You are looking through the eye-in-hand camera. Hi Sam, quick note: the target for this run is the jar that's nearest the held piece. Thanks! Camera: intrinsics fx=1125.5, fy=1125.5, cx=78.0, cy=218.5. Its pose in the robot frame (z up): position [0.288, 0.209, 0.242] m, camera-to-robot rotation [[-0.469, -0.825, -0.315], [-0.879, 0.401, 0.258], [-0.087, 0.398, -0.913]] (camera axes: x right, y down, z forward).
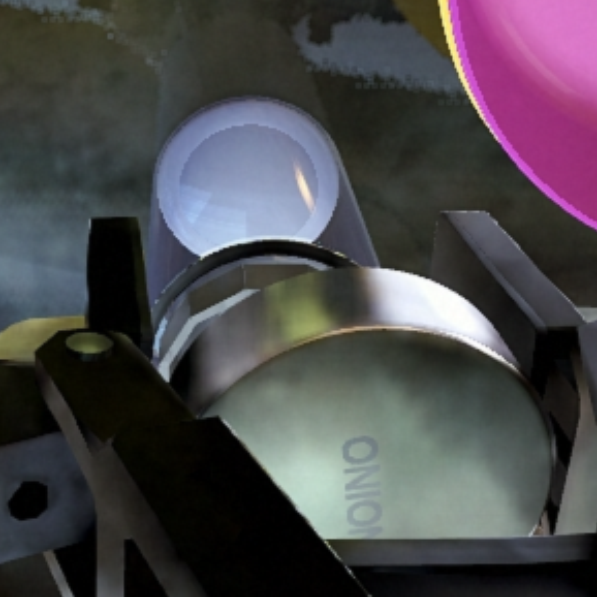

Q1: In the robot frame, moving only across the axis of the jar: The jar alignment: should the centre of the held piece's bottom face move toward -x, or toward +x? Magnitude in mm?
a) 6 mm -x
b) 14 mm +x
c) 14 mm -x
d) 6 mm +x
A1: c

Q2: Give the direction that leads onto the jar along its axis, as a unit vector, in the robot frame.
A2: [0.00, 0.00, -1.00]

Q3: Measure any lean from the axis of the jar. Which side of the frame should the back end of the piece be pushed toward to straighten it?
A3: Left

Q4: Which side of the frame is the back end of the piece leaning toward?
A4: Right

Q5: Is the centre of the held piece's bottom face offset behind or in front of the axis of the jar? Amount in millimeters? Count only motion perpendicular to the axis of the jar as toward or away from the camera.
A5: in front, 17 mm

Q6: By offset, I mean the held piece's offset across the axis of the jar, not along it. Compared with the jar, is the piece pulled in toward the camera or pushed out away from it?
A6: Pulled in

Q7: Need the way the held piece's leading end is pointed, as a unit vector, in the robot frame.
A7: [0.08, 0.08, -0.99]

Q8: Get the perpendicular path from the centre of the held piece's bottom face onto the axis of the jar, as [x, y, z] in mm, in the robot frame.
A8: [-14.3, 11.5, 0.0]

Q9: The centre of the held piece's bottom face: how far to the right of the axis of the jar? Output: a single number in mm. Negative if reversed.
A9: 7

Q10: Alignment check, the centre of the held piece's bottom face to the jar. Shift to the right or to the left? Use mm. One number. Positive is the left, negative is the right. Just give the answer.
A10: 7

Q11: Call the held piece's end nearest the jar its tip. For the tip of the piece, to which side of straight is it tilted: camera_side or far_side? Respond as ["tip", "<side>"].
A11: ["tip", "camera_side"]

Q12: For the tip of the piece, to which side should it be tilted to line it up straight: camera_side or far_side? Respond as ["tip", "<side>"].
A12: ["tip", "far_side"]

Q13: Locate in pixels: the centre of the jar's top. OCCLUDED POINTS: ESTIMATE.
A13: (276, 393)

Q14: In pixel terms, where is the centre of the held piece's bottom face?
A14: (336, 424)

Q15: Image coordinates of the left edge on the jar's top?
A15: (158, 410)

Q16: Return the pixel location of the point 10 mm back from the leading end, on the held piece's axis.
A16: (356, 477)

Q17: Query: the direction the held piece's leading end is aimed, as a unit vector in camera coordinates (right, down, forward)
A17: [-0.02, -0.43, 0.90]

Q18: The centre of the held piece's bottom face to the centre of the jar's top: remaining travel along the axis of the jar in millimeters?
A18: 35 mm

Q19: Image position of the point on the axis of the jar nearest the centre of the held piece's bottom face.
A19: (296, 542)

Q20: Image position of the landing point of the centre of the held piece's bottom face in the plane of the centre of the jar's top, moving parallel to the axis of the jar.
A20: (307, 291)
